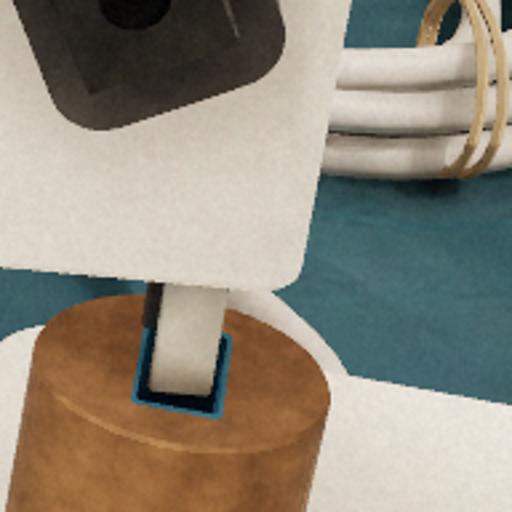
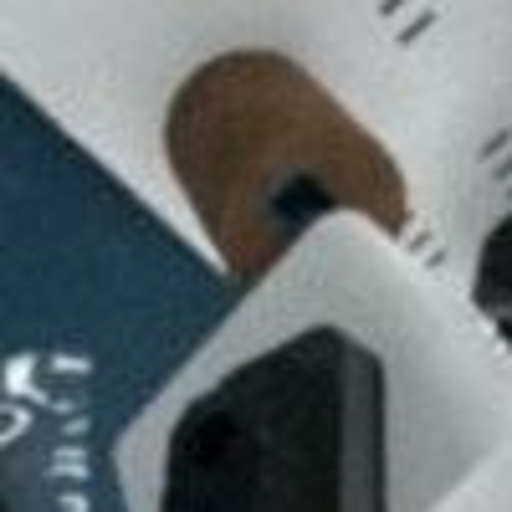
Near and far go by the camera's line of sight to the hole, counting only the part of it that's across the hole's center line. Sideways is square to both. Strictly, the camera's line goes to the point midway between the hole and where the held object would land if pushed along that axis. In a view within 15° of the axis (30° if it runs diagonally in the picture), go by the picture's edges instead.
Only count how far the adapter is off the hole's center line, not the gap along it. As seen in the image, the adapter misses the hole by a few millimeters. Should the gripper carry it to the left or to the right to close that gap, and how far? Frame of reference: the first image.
To the right, 0.9 mm
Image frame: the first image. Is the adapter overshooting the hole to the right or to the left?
left
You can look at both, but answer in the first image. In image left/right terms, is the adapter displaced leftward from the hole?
Yes
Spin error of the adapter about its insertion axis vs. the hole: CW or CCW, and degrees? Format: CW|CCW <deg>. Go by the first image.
CCW 8
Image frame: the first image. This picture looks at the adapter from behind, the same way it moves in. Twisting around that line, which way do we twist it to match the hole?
Clockwise.
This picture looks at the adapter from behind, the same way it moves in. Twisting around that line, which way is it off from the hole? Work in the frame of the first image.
Counterclockwise.
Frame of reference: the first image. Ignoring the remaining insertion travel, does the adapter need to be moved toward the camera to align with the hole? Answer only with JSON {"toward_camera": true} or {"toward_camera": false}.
{"toward_camera": false}
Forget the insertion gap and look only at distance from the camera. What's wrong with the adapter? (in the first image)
Too close to the camera.
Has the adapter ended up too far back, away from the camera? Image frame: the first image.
No
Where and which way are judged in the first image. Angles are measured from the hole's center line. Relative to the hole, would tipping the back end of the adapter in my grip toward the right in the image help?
Yes
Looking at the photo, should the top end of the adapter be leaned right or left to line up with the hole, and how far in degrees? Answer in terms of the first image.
Right, 2°
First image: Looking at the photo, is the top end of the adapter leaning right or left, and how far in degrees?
Left, 2°
